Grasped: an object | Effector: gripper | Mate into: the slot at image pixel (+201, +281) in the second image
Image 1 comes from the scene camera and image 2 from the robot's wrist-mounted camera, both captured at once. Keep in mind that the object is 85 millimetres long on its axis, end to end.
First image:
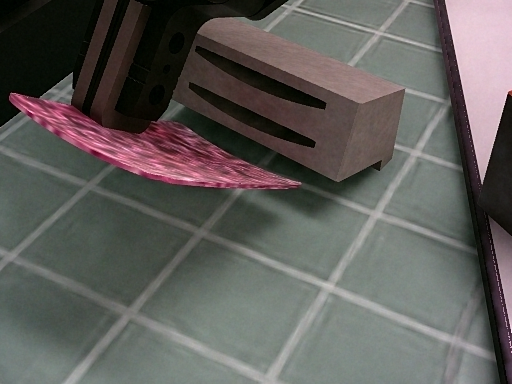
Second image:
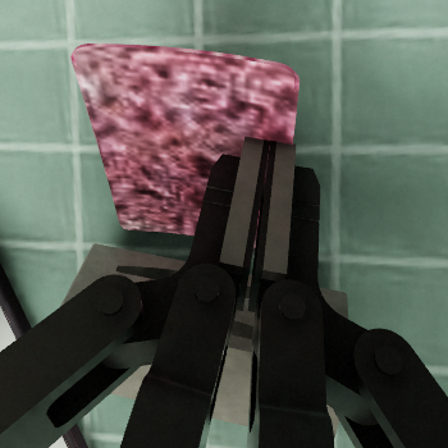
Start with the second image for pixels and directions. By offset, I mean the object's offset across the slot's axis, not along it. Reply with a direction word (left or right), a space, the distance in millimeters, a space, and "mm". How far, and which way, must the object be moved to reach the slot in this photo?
right 1.8 mm

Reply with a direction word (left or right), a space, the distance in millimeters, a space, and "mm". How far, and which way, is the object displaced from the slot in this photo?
left 1.8 mm

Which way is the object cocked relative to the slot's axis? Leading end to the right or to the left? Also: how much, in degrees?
5 degrees right

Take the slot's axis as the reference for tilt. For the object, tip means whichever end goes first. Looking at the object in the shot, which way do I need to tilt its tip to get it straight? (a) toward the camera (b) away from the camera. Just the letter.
a

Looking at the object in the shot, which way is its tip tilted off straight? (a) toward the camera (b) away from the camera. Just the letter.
b

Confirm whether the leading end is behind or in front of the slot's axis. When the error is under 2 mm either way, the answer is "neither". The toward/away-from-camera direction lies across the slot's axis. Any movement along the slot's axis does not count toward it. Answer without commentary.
behind

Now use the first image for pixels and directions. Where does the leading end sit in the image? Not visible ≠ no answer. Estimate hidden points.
(238, 156)

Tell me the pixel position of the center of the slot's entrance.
(247, 117)

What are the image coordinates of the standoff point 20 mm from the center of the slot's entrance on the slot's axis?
(212, 128)

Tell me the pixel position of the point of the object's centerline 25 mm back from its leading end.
(202, 152)

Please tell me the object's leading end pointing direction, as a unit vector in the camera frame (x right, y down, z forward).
[0.45, 0.01, 0.90]

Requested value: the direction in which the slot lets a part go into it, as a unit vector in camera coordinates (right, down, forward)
[0.58, -0.26, 0.77]

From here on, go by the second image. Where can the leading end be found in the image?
(199, 238)

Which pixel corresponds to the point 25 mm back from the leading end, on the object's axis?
(195, 197)

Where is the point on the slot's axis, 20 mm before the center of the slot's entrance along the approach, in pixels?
(205, 234)

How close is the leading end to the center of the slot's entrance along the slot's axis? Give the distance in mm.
6.0 mm

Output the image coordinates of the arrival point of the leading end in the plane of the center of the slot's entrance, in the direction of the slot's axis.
(198, 251)

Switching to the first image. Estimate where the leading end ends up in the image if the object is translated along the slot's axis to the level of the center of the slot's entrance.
(248, 152)

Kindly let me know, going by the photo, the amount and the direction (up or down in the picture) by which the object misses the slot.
Down, 12.1 mm
